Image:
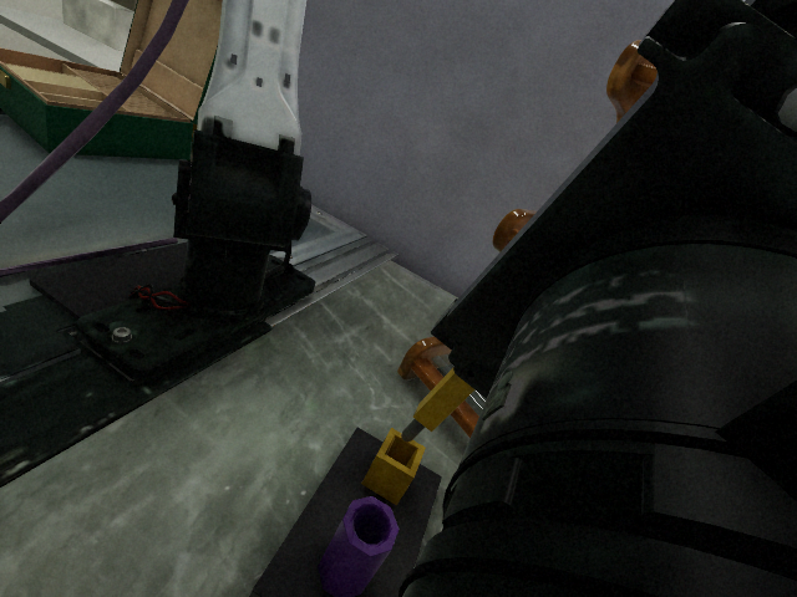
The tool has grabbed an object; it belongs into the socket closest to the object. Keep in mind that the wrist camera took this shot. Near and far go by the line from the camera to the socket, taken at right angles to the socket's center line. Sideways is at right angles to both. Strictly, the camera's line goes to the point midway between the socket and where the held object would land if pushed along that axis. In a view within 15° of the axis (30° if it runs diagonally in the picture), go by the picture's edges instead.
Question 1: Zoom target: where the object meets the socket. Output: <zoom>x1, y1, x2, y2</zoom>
<zoom>350, 380, 480, 510</zoom>
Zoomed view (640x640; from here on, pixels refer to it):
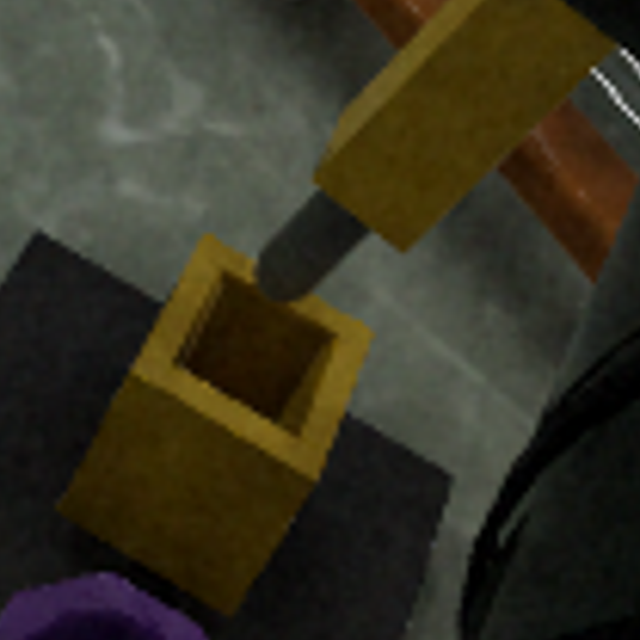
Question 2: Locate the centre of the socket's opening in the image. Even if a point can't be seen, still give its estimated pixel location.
(258, 349)
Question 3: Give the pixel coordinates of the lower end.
(271, 284)
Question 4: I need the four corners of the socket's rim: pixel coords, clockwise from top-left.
(222, 270), (335, 336), (296, 434), (176, 362)
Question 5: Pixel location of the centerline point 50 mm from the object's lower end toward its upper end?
(510, 41)
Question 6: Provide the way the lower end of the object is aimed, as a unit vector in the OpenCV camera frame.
[-0.54, 0.71, 0.45]
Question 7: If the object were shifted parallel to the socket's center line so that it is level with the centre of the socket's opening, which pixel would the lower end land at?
(244, 333)
